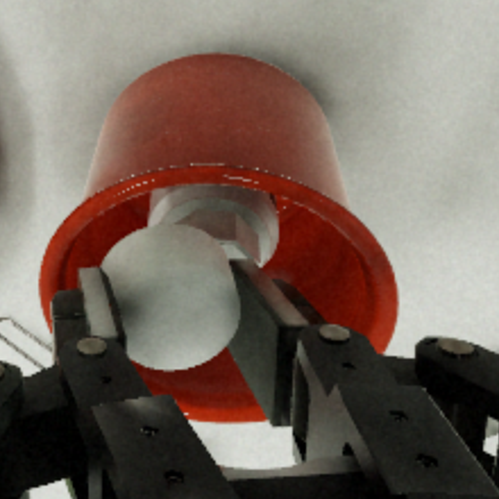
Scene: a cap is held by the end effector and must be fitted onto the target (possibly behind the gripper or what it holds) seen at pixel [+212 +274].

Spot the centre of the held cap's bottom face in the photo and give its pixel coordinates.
(163, 280)
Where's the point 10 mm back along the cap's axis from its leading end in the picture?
(171, 307)
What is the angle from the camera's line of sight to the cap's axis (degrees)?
39
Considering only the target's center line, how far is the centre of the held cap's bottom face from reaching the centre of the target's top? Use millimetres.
19.8 mm
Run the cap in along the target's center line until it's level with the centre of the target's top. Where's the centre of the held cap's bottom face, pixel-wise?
(168, 228)
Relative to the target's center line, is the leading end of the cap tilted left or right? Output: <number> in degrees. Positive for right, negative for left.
-15
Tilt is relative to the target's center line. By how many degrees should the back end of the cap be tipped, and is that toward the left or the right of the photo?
15°, toward the left.
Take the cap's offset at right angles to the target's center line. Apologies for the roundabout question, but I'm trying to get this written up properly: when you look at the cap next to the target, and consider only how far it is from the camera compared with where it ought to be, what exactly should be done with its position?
Move it farther from the camera
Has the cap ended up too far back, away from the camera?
No
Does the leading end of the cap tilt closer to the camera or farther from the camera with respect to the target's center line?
Farther
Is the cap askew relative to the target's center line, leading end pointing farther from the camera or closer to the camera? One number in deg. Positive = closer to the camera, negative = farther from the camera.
-6
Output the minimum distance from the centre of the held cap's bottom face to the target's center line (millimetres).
19.2
